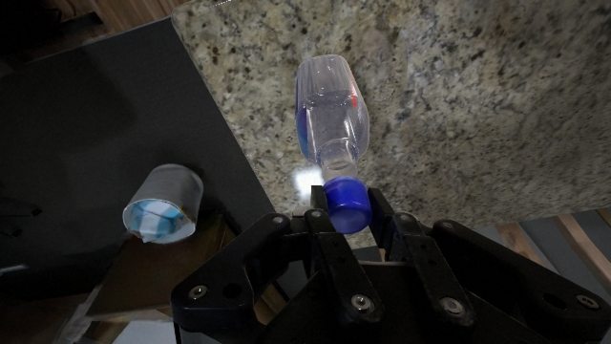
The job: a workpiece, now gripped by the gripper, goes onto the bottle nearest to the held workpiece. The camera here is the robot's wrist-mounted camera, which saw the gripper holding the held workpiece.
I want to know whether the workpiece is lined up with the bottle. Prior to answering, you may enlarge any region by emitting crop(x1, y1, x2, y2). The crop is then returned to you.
crop(300, 120, 410, 230)
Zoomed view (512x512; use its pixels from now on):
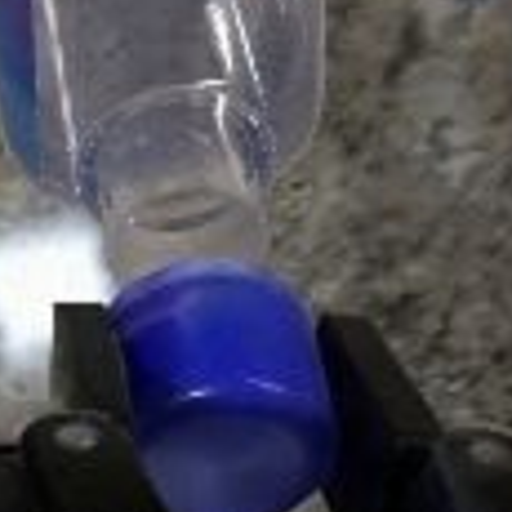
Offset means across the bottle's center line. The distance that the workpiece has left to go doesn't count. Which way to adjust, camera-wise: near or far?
Near.
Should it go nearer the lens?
Yes
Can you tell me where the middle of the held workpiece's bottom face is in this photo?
x=202, y=339
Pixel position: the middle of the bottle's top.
x=188, y=248
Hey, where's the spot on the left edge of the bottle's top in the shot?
x=105, y=262
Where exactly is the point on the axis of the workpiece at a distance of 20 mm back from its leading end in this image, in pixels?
x=220, y=449
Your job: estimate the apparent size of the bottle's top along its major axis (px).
168 px
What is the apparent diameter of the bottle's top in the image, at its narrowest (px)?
124 px
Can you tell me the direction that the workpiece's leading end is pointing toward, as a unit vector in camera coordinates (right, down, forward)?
[0.00, -0.64, 0.77]
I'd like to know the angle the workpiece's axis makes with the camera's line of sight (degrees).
45 degrees
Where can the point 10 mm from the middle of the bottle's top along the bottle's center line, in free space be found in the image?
x=196, y=293
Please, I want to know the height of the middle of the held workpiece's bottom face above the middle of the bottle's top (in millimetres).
17.0 mm
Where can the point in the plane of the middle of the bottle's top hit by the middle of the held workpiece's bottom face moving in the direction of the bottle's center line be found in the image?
x=188, y=260
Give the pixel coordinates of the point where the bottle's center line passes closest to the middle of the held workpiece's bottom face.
x=202, y=327
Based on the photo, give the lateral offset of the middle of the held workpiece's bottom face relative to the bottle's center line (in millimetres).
2.4 mm
